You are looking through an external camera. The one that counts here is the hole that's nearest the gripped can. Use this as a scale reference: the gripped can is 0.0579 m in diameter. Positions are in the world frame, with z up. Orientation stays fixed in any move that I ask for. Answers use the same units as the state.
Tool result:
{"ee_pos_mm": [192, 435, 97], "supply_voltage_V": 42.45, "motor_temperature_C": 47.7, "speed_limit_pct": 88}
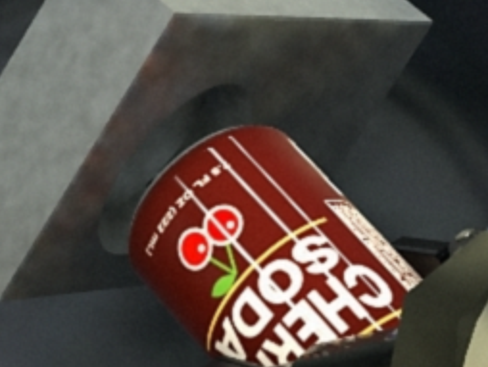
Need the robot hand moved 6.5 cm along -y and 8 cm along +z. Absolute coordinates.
[192, 370, 177]
